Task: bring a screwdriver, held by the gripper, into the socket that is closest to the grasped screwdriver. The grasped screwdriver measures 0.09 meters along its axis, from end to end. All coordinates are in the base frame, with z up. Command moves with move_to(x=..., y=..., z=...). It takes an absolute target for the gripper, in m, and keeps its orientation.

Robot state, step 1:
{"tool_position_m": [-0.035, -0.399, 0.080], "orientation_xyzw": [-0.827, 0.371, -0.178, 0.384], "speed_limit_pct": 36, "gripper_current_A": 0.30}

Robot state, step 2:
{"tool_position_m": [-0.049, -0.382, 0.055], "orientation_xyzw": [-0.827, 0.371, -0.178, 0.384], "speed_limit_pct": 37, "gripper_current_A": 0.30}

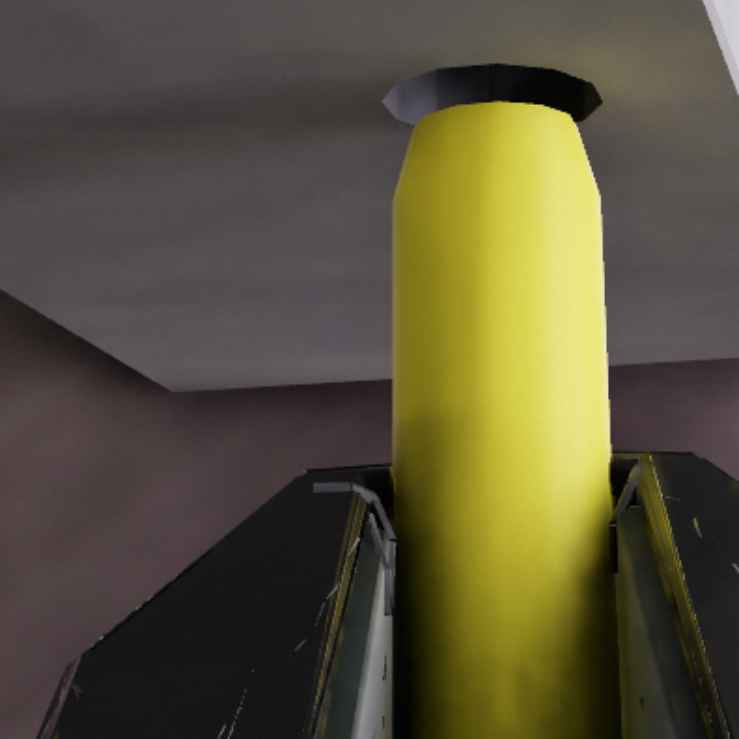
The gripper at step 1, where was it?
[-0.035, -0.399, 0.080]
